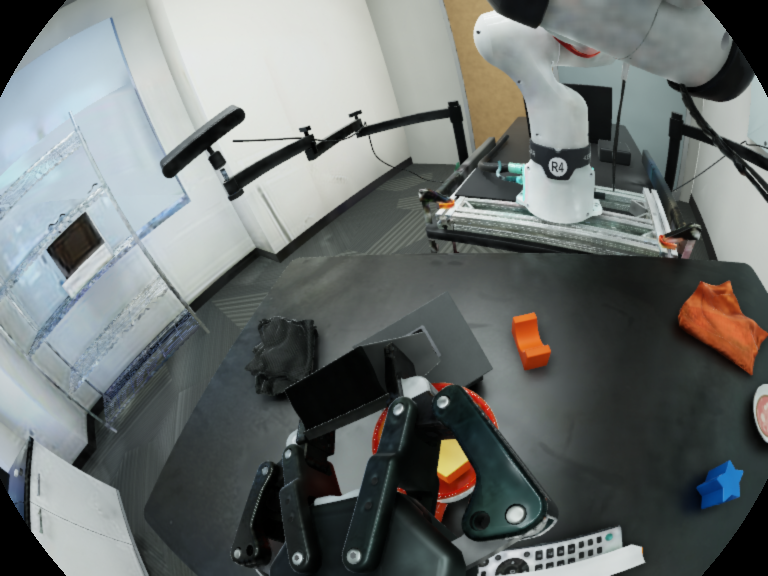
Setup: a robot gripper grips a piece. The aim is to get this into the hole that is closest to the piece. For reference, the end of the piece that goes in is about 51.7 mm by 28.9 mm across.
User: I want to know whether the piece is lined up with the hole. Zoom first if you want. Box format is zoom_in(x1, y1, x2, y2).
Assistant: zoom_in(340, 250, 530, 440)
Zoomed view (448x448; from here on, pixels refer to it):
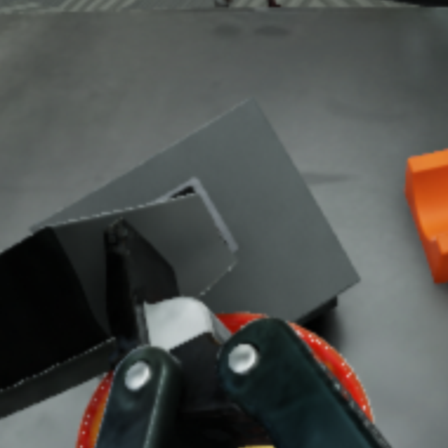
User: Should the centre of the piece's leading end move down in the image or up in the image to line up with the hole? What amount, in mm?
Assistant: Up, 2.0 mm
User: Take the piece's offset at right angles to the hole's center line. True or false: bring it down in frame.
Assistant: False
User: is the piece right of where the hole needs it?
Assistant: yes
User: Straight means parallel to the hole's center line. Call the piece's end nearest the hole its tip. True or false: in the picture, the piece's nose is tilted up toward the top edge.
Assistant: True
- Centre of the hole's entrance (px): [153, 250]
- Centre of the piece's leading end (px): [158, 260]
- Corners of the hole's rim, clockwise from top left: [76, 250], [192, 183], [230, 249], [113, 315]
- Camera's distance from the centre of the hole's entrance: 27.4 cm
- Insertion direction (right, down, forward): [0.11, 0.15, 0.98]
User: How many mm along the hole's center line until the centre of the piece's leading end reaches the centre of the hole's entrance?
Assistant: Unclear when looking along the axis: roughly 15 to 44 mm. A look from the side would help.
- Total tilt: 15°
